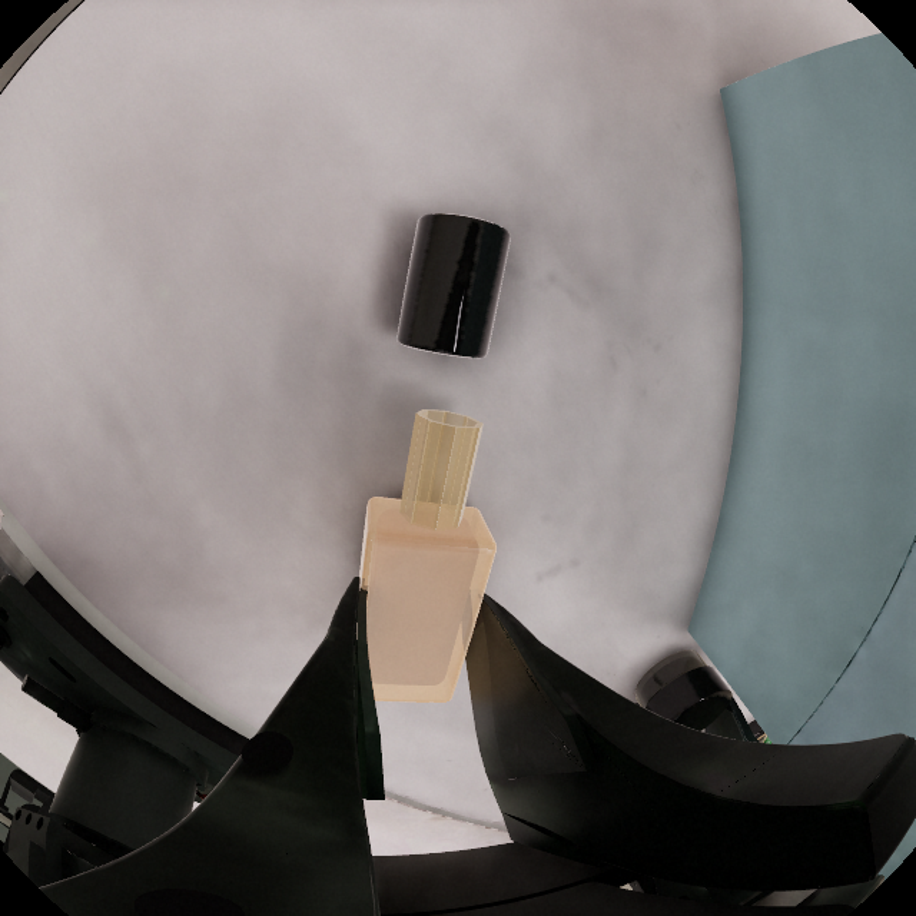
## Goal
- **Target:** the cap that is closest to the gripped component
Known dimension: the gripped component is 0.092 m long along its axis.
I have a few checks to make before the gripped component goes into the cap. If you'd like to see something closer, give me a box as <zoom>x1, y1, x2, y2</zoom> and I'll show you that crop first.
<zoom>320, 270, 680, 630</zoom>
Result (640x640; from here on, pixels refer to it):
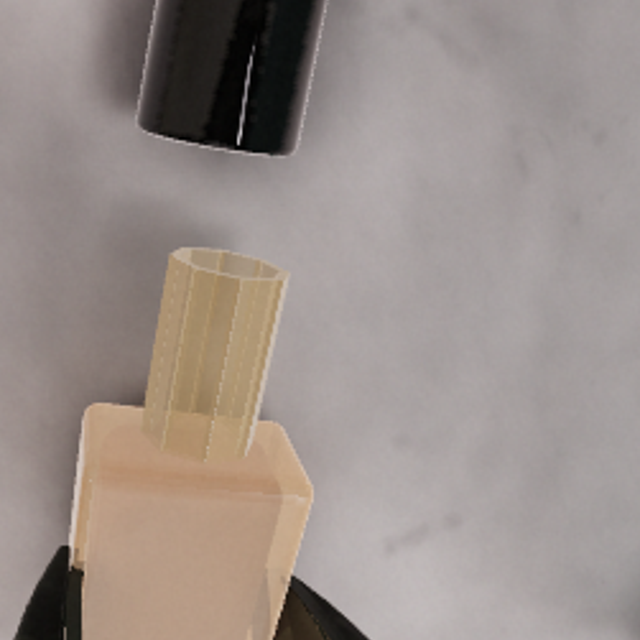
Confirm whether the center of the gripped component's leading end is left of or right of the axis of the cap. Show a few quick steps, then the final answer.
Leading end at (230, 263), cap at (215, 141)
Gap along the axis ≈ 15.9 mm
Pushed straight in, it lands at (252, 148)
Its miss has a component of 37.7 px right
Scale that way ≈ 7.65 px/mm
Offset = 37.7 / 7.65 = 4.9 mm
Answer: Right
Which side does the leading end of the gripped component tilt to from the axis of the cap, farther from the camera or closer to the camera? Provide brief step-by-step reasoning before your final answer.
Leading end at (230, 263)
50 mm back along its center line: (172, 564)
If it were straight, that would be at (177, 557)
The difference has a component of 8.7 px closer to the camera
At about 3.76 px/mm, that's 8.7 / 3.76 = 2.3 mm
Its rear end leans asin(2.3 / 50) = 3° that way, so its leading end points farther from the camera
Answer: Farther
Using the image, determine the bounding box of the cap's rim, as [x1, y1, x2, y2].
[147, 128, 283, 155]
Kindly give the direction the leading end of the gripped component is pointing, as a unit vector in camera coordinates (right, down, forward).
[0.19, -0.93, -0.30]
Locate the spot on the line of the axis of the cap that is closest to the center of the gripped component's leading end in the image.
(195, 256)
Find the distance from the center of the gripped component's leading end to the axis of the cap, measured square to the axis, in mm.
4.9 mm
